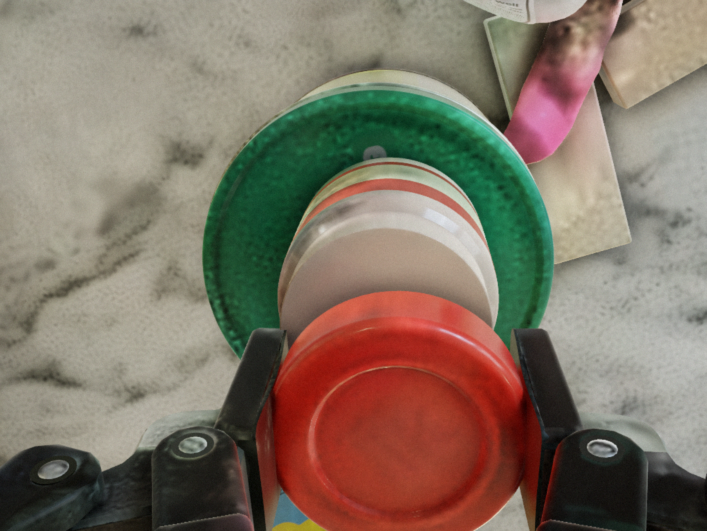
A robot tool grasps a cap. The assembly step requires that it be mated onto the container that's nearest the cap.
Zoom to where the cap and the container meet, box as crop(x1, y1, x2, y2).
crop(160, 101, 590, 531)
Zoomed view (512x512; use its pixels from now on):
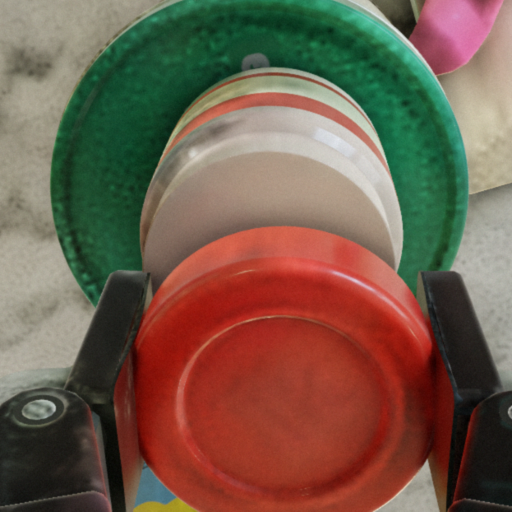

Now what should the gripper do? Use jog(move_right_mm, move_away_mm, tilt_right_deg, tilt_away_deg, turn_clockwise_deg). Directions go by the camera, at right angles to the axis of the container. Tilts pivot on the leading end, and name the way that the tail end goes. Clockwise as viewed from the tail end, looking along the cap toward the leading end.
jog(-2.8, -10.2, 1, -3, 0)

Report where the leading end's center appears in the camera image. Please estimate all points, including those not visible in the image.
(283, 360)

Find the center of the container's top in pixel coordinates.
(268, 273)

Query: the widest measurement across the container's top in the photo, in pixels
255

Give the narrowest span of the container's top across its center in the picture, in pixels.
234

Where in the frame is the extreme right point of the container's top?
(397, 278)

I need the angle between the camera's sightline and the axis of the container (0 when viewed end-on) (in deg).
22.6

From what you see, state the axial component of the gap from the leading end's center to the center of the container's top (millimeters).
9.0

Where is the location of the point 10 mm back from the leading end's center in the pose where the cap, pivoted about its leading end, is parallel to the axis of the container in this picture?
(283, 393)

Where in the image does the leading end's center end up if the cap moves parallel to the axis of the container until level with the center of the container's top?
(284, 333)
